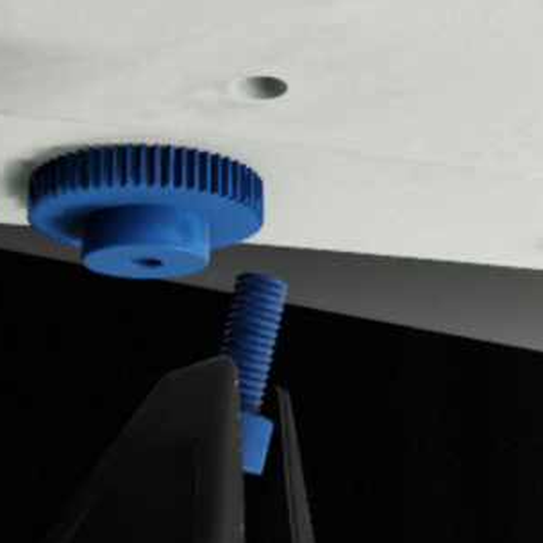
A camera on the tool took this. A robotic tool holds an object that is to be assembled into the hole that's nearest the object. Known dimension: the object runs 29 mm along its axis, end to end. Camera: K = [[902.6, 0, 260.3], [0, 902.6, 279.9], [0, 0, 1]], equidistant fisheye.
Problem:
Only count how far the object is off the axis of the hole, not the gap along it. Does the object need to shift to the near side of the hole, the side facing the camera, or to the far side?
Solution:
far
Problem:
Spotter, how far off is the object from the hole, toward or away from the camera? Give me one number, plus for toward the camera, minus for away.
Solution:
+4.9 mm
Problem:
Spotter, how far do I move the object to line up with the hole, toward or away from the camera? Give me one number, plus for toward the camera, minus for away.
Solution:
-4.9 mm
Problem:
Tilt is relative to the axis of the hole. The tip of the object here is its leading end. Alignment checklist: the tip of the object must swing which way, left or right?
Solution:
left
